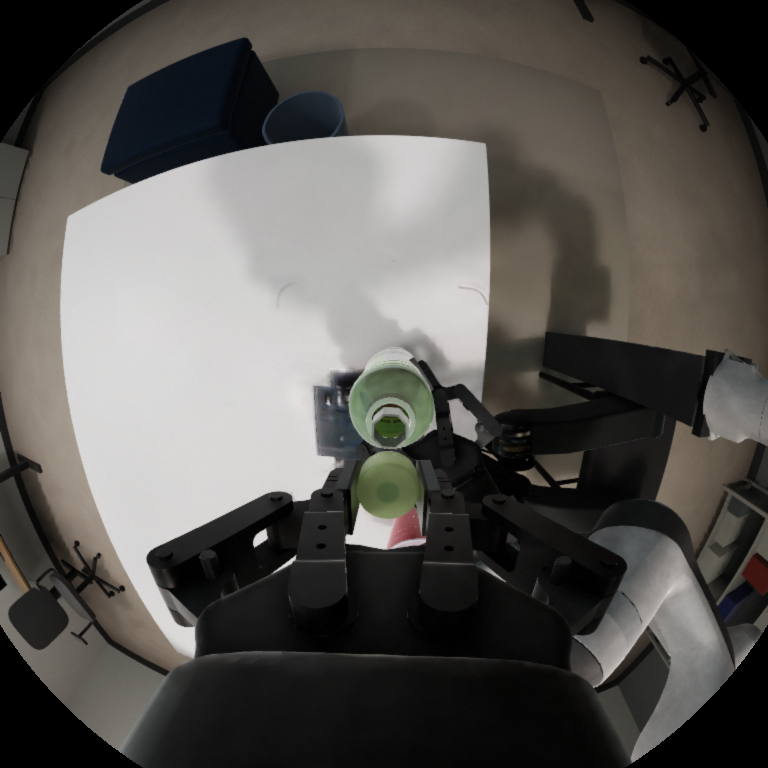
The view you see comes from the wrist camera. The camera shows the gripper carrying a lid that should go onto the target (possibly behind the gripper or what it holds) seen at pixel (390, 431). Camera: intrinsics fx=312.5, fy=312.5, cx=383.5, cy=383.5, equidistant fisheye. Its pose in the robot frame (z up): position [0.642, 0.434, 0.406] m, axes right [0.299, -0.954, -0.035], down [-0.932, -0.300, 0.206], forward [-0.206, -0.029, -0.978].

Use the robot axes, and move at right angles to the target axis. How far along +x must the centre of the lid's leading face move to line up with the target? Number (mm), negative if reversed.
11.0
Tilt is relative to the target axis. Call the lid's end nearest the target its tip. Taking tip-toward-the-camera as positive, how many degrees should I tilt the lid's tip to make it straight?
8 degrees
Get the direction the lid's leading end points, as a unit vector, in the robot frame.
[-0.13, -0.03, -0.99]
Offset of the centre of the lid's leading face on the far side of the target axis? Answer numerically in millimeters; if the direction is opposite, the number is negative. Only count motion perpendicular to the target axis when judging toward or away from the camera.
11.5
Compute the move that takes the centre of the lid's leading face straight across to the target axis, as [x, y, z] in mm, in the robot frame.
[11.0, 3.3, 0.0]
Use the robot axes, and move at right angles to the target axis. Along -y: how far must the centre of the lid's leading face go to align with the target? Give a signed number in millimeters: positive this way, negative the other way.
-3.3
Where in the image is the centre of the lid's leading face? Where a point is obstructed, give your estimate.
(388, 478)
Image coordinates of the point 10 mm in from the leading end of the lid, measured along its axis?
(388, 486)
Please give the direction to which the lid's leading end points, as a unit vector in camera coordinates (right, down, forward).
[0.03, -0.07, 1.00]
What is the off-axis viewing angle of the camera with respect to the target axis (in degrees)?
21
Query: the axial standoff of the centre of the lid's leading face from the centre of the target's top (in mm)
36.8
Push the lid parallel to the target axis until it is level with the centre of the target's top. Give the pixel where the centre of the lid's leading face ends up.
(389, 449)
